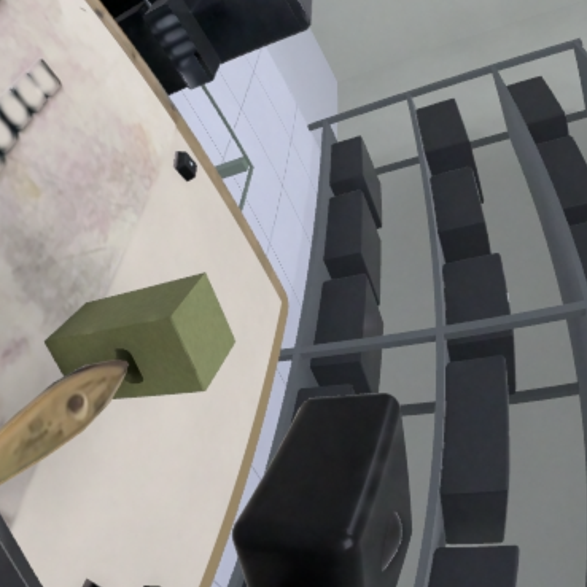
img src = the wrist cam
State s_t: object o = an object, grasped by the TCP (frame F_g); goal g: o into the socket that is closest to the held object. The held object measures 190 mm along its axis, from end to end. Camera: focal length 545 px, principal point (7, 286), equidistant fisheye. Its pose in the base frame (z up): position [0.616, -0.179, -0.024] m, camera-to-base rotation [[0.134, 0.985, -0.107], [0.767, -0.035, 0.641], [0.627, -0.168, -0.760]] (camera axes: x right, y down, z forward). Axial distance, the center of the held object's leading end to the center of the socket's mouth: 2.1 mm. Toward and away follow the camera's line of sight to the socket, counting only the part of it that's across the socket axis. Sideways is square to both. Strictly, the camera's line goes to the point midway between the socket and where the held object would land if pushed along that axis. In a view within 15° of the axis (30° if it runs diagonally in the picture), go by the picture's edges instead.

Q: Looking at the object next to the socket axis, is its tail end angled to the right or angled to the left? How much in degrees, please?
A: Left, 7.9 degrees
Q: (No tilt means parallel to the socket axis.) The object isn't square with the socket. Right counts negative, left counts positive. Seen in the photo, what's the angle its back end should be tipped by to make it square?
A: -7.9°
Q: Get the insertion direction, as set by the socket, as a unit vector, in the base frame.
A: [-0.45, 0.89, 0.00]
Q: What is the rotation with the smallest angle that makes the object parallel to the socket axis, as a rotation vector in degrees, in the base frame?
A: [-7, -4, 4]
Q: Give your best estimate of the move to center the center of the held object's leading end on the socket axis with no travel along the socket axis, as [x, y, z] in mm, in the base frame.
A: [2.9, 1.5, -1.5]
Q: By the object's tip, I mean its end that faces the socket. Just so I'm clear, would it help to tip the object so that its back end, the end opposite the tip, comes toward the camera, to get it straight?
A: Yes
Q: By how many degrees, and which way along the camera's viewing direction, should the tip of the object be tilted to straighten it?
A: 4.4° away from the camera
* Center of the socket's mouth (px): (127, 366)
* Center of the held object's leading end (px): (124, 362)
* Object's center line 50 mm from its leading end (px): (40, 430)
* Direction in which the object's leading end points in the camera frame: [0.74, -0.43, 0.52]
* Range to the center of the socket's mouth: 23.6 cm
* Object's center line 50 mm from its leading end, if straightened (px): (57, 439)
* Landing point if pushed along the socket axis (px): (126, 360)
